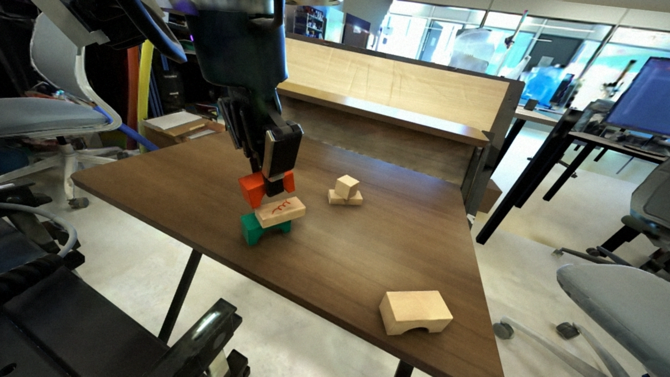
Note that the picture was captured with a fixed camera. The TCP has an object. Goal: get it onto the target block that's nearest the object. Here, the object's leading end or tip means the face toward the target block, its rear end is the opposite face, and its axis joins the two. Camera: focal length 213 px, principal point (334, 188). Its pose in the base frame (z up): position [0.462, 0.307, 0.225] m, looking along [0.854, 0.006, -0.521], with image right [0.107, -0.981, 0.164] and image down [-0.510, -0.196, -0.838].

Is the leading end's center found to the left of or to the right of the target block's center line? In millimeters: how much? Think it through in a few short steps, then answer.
Leading end at (270, 194), target block at (281, 206)
Gap along the axis ≈ 12.9 mm
Pushed straight on, it lands at (270, 201)
Its miss has a component of 11.1 px left
Scale that way ≈ 0.77 px/mm
Offset = 11.1 / 0.77 = 14.4 mm
=> 14.4 mm left

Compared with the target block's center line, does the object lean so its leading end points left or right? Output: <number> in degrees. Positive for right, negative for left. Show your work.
Leading end at (270, 194)
10 mm back along its center line: (268, 188)
If it were straight, that would be at (270, 187)
The difference has a component of 1.3 px left
At about 0.8 px/mm, that's 1.3 / 0.8 = 1.6 mm
Its rear end leans asin(1.6 / 10) = 9° that way, so its leading end points right
=> 9

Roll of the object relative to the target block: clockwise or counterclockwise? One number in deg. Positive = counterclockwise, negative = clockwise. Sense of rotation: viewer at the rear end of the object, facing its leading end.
5

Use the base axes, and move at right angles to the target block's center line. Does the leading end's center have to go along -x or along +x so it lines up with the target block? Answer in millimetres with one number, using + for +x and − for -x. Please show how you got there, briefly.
Move right ≈ 14.5 mm, along [0.32, -0.95, 0.00]
Move to the far side ≈ -11.2 mm, along [0.95, 0.32, 0.00]
x: 14.5 × 0.32 + -11.2 × 0.95 = -6.0 mm
=> -6.0

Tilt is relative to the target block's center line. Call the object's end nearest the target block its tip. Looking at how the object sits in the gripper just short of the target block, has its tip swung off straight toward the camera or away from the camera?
Its tip has swung 4° away from the camera.

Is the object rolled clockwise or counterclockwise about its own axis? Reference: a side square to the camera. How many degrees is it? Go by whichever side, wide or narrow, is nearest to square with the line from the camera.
20 degrees counterclockwise

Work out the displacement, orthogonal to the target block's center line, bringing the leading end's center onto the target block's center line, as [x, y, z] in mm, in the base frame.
[-6.0, -17.3, 0.0]

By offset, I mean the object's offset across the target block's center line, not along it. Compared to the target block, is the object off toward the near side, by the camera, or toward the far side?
Toward the far side, 11.2 mm.

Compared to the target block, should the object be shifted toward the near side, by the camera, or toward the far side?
Toward the near side, 11.2 mm.

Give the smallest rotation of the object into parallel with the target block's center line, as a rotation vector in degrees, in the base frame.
[7, 6, 0]

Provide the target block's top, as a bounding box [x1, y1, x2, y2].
[254, 196, 306, 220]

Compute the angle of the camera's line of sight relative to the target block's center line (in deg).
52

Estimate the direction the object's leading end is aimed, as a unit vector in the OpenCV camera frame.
[-0.02, 0.80, 0.60]

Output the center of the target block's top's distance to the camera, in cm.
29.4 cm

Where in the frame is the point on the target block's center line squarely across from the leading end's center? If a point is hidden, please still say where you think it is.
(281, 199)
